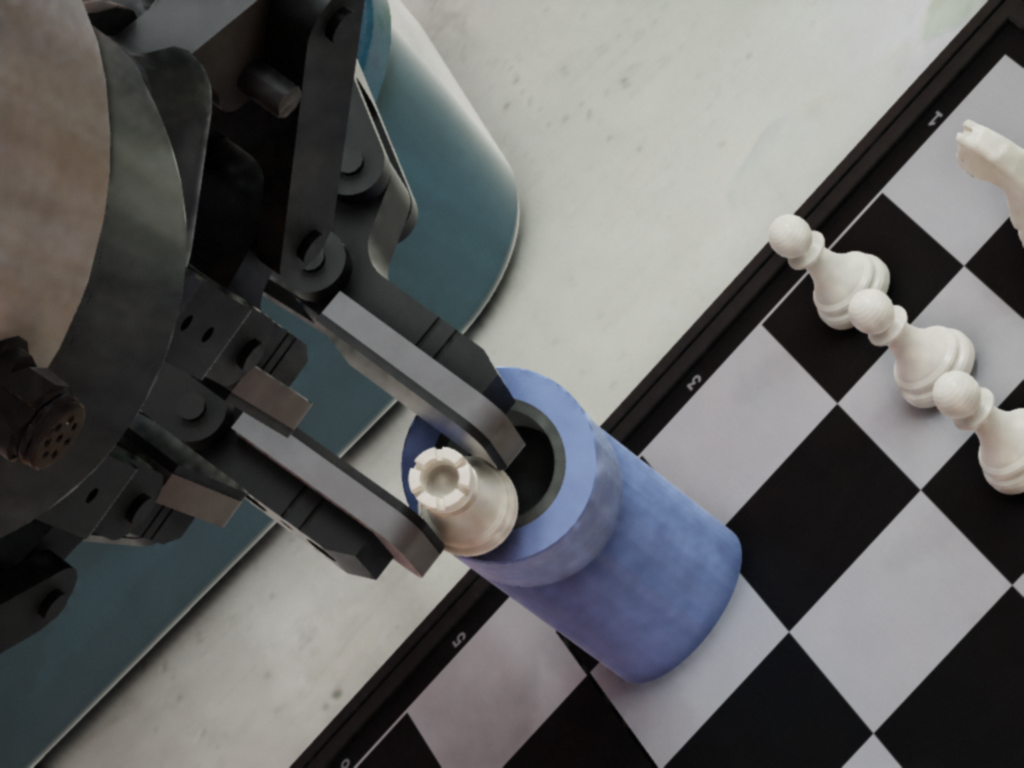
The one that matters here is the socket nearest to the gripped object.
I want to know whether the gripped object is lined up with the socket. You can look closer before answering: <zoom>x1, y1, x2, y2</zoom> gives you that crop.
<zoom>240, 360, 590, 710</zoom>
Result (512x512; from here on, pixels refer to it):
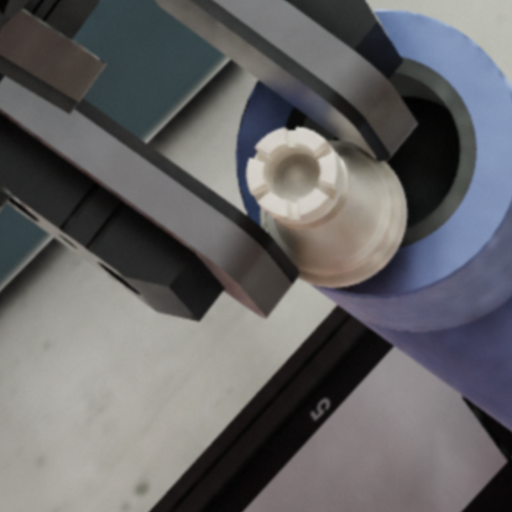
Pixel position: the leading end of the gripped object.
(335, 216)
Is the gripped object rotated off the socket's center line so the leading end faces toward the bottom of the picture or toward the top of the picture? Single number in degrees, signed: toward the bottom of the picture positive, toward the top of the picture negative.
1.2
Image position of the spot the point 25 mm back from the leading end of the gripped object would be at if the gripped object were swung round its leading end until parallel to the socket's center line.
(295, 182)
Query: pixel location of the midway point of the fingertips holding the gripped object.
(279, 165)
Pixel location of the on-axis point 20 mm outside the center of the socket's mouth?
(348, 124)
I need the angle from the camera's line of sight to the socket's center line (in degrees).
13.8°
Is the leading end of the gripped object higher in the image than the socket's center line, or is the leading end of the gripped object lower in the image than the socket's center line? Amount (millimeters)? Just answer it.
lower, 9 mm
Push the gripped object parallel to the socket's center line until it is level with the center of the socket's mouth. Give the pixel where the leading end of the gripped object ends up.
(344, 223)
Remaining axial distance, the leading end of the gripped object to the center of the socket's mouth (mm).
Unclear from nearly end-on: about 0 to 22 mm. A look from the side would settle it.
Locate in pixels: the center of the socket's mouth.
(378, 152)
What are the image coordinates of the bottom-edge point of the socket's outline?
(378, 234)
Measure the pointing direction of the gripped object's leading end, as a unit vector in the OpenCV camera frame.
[0.16, 0.21, 0.96]
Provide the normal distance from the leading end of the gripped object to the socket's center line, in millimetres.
9 mm
